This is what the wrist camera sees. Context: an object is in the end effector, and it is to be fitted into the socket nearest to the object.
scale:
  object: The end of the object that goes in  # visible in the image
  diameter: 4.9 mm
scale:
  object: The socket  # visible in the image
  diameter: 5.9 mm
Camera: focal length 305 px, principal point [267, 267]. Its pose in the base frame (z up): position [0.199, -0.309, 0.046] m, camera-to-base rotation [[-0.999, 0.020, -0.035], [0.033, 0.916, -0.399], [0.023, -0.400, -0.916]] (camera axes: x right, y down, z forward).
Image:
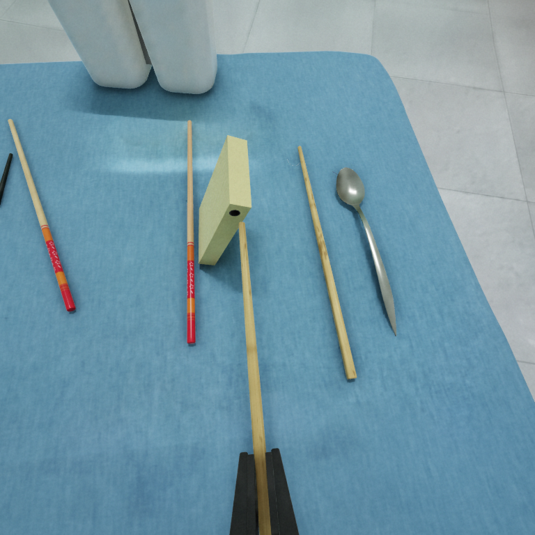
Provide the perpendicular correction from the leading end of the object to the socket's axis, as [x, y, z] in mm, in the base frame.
[4.0, 0.2, 0.1]
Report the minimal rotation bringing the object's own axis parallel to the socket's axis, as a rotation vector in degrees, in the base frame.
[10, 0, -1]
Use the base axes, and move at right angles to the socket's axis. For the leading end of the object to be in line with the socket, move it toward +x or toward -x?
+x
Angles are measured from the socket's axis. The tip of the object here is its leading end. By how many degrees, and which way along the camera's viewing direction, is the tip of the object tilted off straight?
10° toward the camera
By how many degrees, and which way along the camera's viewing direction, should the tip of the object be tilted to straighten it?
10° away from the camera
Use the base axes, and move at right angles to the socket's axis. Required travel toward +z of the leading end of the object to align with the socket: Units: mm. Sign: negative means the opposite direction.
0
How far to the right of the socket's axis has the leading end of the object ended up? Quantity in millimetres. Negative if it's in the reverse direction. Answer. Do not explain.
+4
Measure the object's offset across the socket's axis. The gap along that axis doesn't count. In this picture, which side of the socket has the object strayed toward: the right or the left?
It has strayed toward the right.
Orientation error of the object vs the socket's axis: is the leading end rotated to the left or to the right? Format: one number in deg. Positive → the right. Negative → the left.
-2
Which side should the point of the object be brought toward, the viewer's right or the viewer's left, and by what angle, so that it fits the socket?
The viewer's right, 2°
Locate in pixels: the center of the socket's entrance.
[234, 213]
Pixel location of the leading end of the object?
[241, 222]
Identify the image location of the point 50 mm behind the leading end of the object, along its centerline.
[248, 303]
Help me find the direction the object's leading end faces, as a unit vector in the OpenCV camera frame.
[-0.09, -0.97, 0.23]
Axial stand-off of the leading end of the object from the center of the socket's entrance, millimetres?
7 mm
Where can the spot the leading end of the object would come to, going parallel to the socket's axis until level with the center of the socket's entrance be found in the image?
[241, 212]
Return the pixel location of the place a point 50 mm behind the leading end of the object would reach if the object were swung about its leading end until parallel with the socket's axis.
[245, 300]
